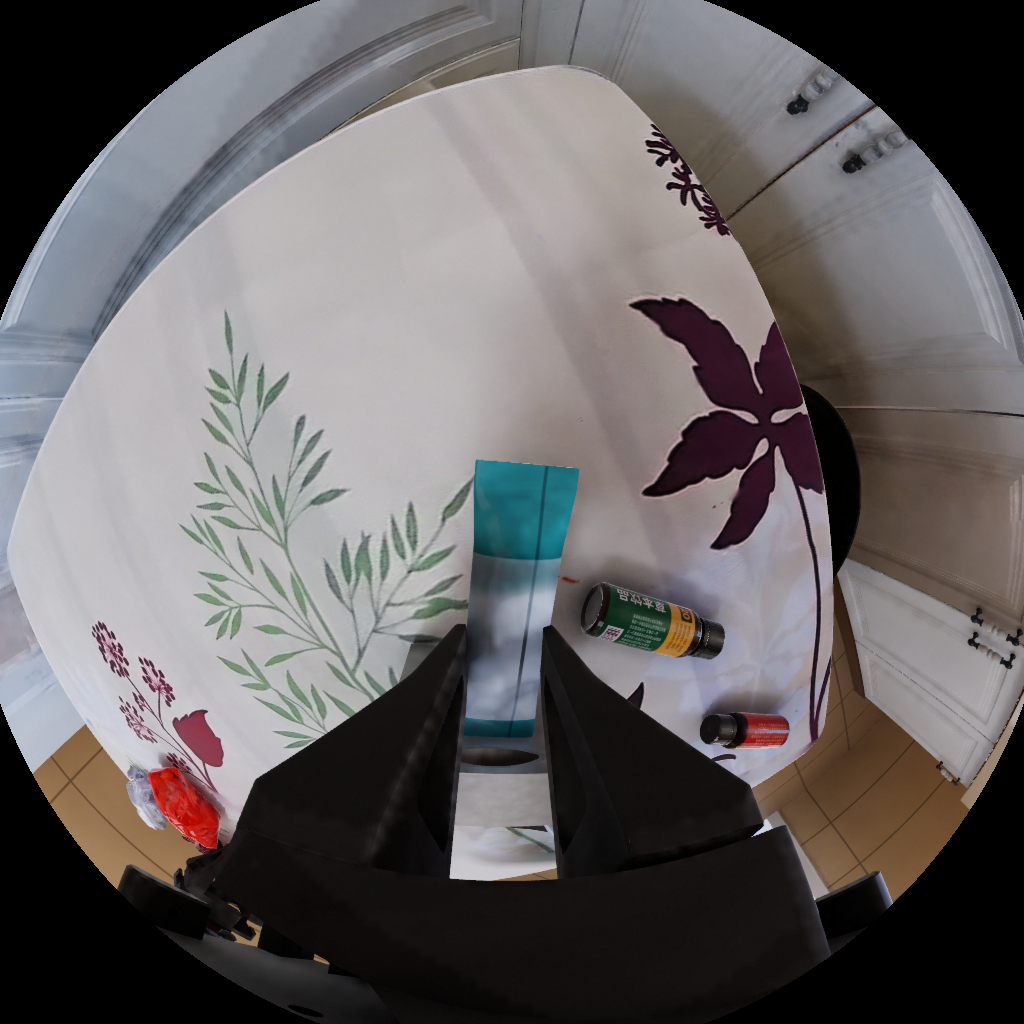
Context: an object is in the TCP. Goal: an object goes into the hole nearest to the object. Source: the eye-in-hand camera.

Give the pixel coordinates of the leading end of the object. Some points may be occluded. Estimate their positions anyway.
(495, 736)
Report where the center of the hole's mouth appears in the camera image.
(493, 757)
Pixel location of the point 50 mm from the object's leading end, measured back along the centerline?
(510, 620)
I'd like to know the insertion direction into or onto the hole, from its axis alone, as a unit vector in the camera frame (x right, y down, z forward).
[-0.08, 0.98, 0.20]
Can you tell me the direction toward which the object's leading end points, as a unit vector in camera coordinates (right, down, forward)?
[-0.10, 0.96, 0.27]
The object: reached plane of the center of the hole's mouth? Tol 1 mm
Yes
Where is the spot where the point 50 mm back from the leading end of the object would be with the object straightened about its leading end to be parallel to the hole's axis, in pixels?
(506, 614)
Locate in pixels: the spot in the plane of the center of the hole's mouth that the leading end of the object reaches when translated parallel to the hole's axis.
(495, 737)
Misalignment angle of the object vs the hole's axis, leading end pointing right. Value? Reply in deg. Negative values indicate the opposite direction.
-1
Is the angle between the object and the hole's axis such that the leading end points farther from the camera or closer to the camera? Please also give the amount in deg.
Farther, 4°
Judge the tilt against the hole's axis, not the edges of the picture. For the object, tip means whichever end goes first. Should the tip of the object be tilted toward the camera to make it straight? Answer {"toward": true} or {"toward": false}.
{"toward": true}
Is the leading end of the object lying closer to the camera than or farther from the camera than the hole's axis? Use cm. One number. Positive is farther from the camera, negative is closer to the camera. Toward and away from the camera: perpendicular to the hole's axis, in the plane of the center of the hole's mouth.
+0.95
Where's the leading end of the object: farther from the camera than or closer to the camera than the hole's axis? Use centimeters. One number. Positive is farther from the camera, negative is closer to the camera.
+0.95
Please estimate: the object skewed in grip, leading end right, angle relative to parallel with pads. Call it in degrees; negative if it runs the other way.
-5
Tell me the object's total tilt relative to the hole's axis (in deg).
4°
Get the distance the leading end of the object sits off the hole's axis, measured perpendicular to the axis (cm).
0.95 cm
